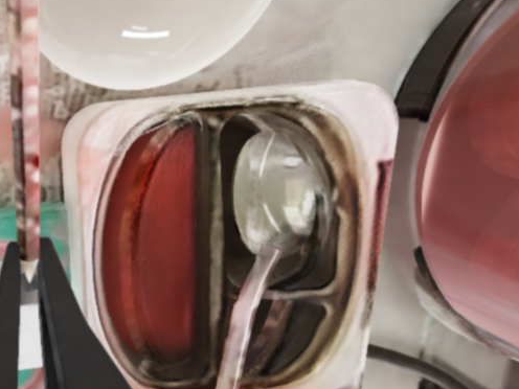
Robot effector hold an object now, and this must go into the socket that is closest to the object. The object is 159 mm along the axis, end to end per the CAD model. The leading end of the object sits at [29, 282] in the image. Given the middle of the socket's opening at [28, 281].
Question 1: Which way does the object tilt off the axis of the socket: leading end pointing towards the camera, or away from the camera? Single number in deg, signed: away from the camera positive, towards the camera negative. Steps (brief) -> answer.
Leading end at [29, 282]
50 mm back along its center line: [26, 140]
If it were straight, that would be at [31, 149]
The difference has a component of 10.4 px away from the camera
At about 2.18 px/mm, that's 10.4 / 2.18 = 4.8 mm
Its tail end leans asin(4.8 / 50) = 6° that way, so its leading end points towards the camera
Answer: -6
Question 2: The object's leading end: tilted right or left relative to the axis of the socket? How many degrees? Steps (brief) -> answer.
Leading end at [29, 282]
50 mm back along its center line: [26, 140]
If it were straight, that would be at [31, 149]
The difference has a component of 5.5 px left
At about 3.99 px/mm, that's 5.5 / 3.99 = 1.4 mm
Its tail end leans asin(1.4 / 50) = 2° that way, so its leading end points right
Answer: right, 2°
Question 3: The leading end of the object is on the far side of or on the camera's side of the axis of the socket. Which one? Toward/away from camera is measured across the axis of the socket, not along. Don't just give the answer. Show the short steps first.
Leading end at [29, 282], socket at [28, 281]
Gap along the axis ≈ 7.1 mm
Pushed straight in, it lands at [29, 296]
Its miss has a component of 14.7 px towards the camera
Scale that way ≈ 2.33 px/mm
Offset = 14.7 / 2.33 = 6.3 mm
Answer: camera's side
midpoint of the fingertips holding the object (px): [28, 249]
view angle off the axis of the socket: 40°
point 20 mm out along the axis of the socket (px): [29, 239]
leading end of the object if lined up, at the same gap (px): [28, 267]
